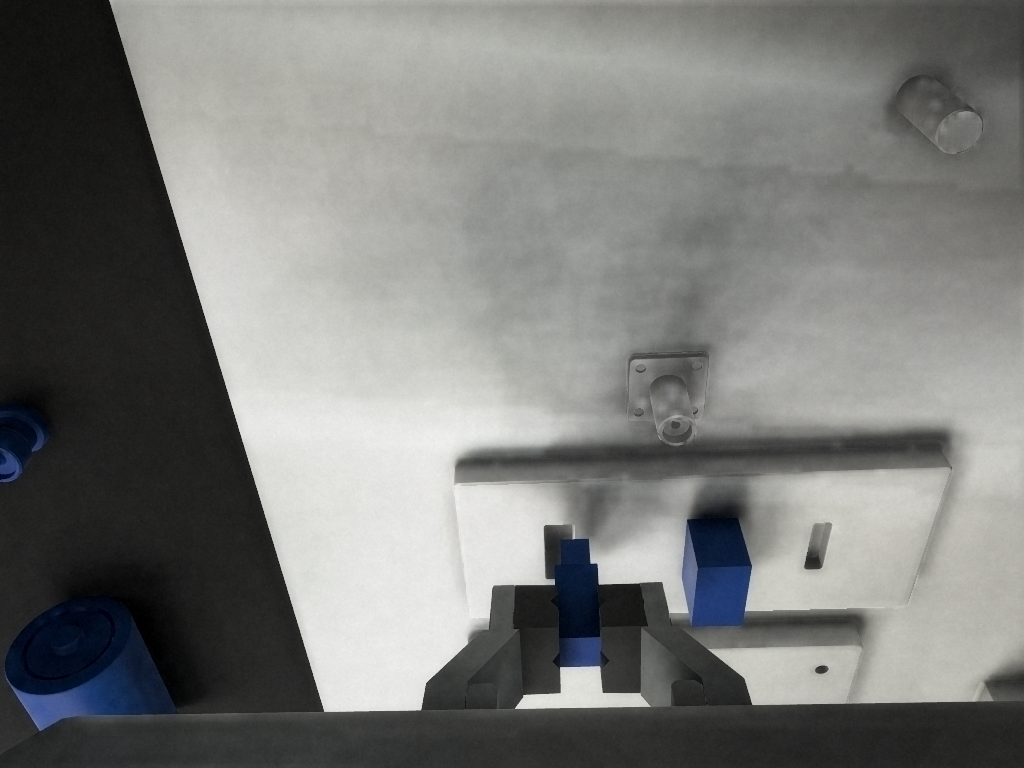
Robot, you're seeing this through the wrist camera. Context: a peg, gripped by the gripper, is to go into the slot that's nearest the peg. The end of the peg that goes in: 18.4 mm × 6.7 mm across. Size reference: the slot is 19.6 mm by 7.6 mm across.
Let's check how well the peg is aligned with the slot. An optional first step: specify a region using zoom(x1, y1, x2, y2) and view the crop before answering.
zoom(480, 440, 700, 660)
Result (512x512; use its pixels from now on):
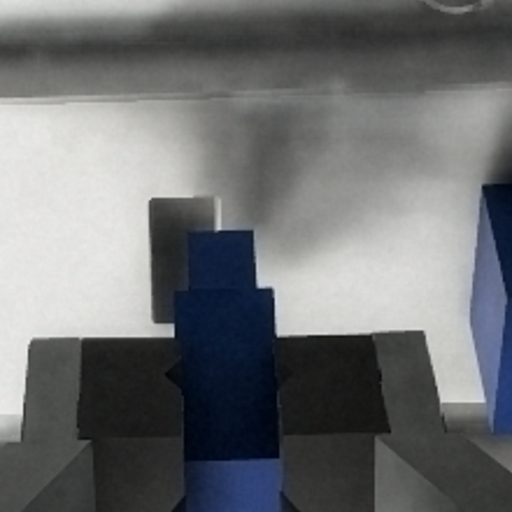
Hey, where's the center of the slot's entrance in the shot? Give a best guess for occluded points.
x=185, y=262
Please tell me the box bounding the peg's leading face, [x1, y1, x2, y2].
[186, 229, 256, 357]
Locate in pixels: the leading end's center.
x=222, y=294
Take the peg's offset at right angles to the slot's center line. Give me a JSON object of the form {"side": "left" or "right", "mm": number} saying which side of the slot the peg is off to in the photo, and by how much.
{"side": "right", "mm": 4}
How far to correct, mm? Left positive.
4 mm
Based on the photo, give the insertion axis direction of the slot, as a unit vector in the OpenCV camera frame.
[0.01, -0.59, 0.81]
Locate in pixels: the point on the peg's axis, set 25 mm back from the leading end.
x=232, y=493
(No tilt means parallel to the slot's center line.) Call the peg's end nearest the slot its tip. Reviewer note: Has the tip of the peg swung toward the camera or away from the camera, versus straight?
The tip has swung 2° away from the camera.
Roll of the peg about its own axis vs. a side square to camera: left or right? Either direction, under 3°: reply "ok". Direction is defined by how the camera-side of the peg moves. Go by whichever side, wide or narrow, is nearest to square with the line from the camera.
ok
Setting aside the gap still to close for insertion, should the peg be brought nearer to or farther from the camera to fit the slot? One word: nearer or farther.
farther
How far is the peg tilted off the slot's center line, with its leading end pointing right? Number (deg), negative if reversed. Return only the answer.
1
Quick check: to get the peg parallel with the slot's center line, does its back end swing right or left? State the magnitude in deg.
right, 1°
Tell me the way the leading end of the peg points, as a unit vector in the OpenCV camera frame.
[0.02, -0.56, 0.82]
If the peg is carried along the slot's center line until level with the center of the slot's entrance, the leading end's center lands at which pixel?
x=218, y=236
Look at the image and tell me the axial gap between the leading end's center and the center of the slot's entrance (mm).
8 mm
